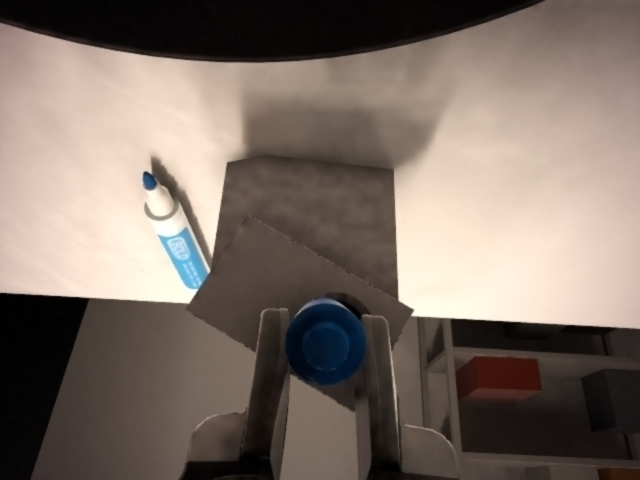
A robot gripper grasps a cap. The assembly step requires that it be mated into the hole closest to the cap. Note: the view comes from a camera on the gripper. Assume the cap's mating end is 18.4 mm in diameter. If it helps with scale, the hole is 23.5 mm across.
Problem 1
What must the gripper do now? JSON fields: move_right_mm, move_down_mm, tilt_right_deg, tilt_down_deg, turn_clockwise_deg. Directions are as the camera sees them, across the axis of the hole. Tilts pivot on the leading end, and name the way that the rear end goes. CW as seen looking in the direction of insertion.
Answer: {"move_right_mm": 4.2, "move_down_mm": -0.6, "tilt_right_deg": 0, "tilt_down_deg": -14, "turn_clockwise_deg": 0}

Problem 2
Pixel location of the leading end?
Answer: [323, 327]

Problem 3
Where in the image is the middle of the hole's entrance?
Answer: [336, 330]

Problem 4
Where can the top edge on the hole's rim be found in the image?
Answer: [335, 292]

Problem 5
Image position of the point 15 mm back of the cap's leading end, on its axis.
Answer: [324, 337]

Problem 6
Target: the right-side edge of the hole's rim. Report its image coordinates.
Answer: [374, 330]

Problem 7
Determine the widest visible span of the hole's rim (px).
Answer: 78

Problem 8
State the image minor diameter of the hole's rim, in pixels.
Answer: 76

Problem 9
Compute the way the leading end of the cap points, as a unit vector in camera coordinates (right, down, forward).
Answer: [-0.01, 0.01, 1.00]

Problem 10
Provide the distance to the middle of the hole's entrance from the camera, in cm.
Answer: 15.6 cm

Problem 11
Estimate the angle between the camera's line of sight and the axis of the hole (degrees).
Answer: 6

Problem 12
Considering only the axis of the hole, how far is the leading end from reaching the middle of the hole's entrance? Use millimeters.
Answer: Hard to tell when looking along the axis: about 7 to 24 mm. A side view would settle it.

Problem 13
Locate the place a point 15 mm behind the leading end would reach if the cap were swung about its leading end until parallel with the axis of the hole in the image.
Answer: [325, 322]

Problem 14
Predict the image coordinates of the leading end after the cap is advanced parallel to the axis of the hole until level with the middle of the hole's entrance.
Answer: [322, 332]

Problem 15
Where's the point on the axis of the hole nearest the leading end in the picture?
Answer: [338, 325]
